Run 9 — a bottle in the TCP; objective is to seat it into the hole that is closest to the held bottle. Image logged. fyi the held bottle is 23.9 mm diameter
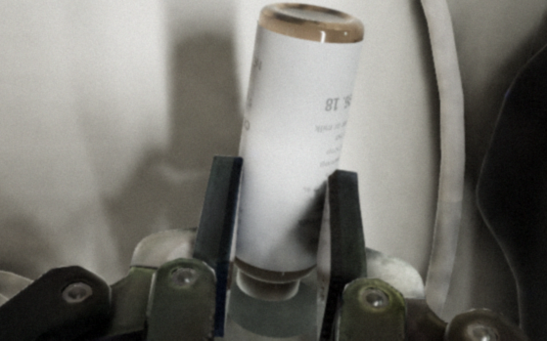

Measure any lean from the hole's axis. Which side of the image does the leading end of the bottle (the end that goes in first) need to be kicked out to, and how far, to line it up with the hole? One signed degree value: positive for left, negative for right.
-2°
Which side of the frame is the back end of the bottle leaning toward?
Right
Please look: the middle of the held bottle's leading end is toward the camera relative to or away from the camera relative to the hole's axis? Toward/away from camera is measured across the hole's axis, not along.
away
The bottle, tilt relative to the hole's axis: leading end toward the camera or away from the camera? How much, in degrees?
toward, 5°
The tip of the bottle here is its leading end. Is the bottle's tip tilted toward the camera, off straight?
Yes.
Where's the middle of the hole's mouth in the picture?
[273, 303]
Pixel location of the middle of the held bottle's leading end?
[267, 283]
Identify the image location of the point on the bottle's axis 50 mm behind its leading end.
[299, 98]
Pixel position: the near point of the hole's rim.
[269, 337]
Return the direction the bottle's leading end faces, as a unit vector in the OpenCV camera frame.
[-0.14, 0.92, 0.36]
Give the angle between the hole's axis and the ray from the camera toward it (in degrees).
51°
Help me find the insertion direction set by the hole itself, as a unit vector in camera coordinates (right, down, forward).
[-0.10, 0.89, 0.44]
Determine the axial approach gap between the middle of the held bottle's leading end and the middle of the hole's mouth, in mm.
2 mm
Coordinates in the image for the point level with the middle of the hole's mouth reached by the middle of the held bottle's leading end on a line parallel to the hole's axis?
[266, 289]
